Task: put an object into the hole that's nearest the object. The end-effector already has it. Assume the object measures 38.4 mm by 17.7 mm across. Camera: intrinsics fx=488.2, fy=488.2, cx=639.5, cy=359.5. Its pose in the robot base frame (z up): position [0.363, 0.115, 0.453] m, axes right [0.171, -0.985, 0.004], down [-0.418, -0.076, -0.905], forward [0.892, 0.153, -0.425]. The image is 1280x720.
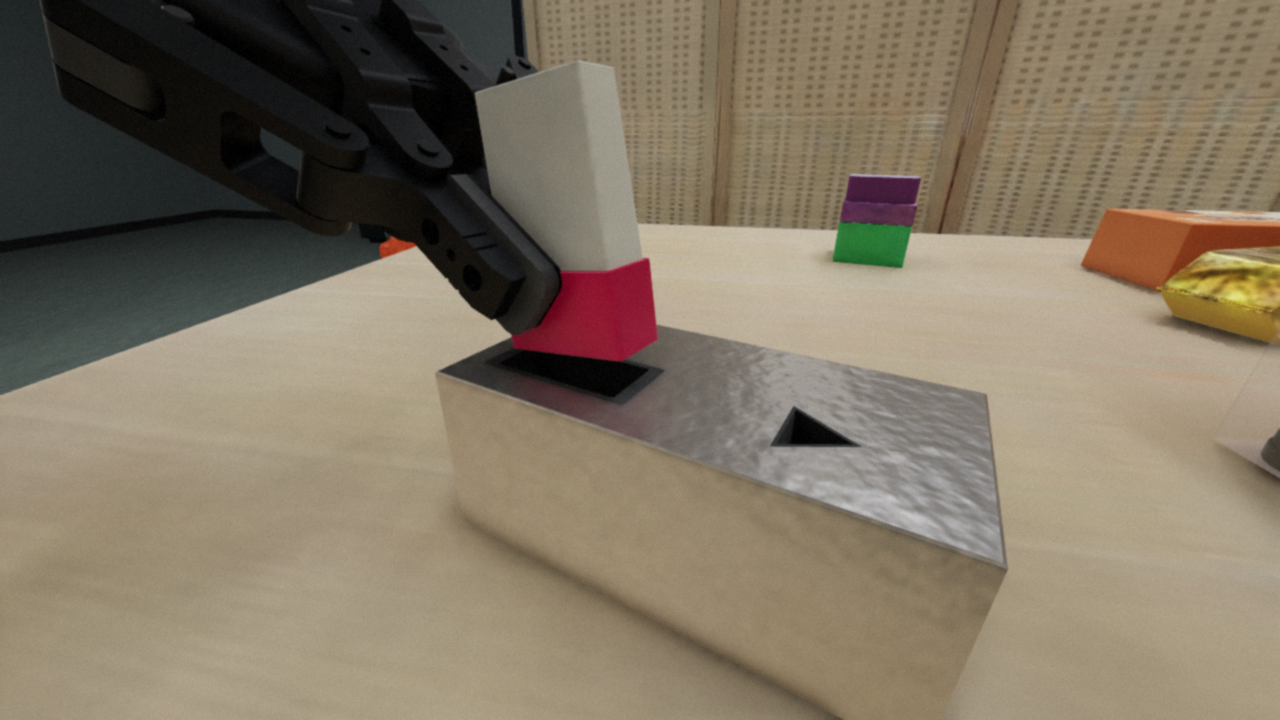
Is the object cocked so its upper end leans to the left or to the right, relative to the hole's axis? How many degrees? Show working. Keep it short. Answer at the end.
Leading end at [583, 344]
50 mm back along its center line: [552, 149]
If it were straight, that would be at [574, 147]
The difference has a component of 22.0 px to the left
At about 4.24 px/mm, that's 22.0 / 4.24 = 5.2 mm
Its upper end leans asin(5.2 / 50) = 6° that way, so its leading end points to the right
Answer: Left, 6°
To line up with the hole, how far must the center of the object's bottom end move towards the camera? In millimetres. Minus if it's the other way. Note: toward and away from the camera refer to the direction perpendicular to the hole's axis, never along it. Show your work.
Leading end at [583, 344], hole at [573, 366]
Gap along the axis ≈ 7.7 mm
Pushed straight in, it lands at [585, 369]
Its miss has a component of 3.7 px nearer to the camera
Scale that way ≈ 1.53 px/mm
Offset = 3.7 / 1.53 = 2.4 mm
Answer: -2.4
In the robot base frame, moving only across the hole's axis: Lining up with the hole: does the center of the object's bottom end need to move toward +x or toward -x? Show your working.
Move to the right ≈ -3.3 mm, along [0.30, -0.95, 0.00]
Move further from the camera ≈ 2.4 mm, along [0.95, 0.30, 0.00]
x: -3.3 × 0.3 + 2.4 × 0.95 = 1.3 mm
Answer: +x
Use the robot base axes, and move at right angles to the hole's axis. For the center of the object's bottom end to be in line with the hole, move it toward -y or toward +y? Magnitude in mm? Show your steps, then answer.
Move to the right ≈ -3.3 mm, along [0.30, -0.95, 0.00]
Move further from the camera ≈ 2.4 mm, along [0.95, 0.30, 0.00]
y: -3.3 × -0.95 + 2.4 × 0.3 = 3.9 mm
Answer: +y, 3.9 mm
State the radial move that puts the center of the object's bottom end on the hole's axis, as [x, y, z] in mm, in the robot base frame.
[1.3, 3.9, 0.0]
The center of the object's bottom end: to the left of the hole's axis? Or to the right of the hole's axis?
Right
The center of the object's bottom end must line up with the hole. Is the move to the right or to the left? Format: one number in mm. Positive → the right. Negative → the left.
-3.3
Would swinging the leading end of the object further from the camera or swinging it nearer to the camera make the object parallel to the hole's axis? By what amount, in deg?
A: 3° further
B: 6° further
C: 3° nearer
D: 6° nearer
B
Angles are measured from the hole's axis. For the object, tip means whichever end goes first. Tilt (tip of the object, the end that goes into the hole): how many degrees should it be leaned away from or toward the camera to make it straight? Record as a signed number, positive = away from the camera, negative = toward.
6°
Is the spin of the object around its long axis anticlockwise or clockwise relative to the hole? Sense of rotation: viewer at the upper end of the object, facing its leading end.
Clockwise
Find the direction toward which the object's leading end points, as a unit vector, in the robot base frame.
[-0.07, -0.13, -0.99]
